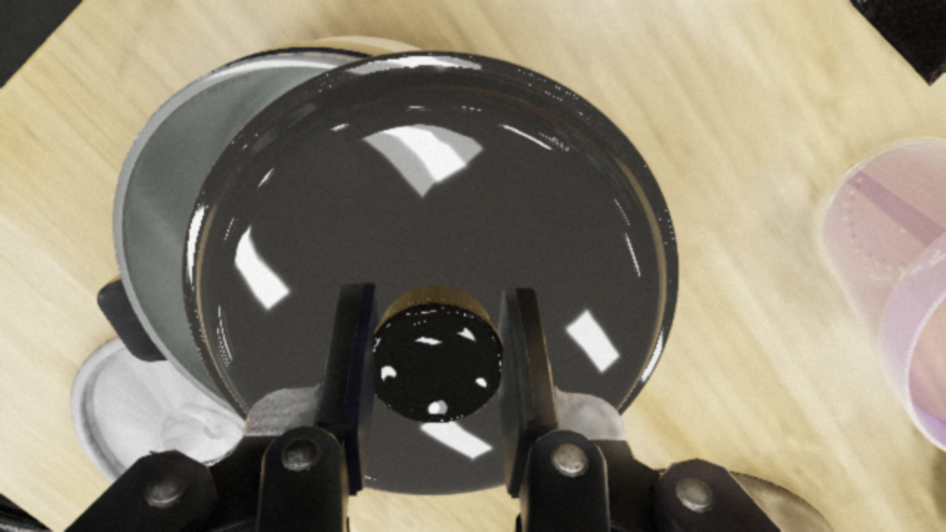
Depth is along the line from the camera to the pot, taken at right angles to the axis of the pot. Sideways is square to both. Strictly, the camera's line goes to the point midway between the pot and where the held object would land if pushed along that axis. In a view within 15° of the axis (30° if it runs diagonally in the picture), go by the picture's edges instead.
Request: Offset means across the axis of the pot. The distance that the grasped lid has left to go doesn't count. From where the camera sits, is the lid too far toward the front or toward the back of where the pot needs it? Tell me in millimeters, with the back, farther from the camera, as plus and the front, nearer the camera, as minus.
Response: -16.5 mm

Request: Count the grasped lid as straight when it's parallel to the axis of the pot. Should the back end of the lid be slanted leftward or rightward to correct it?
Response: It should be slanted leftward.

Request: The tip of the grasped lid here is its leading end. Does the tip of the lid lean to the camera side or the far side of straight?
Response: It leans to the far side, by 6°.

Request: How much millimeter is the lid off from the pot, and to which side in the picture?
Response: 27.5 mm to the right

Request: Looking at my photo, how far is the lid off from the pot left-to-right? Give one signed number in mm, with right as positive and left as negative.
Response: +27.5 mm
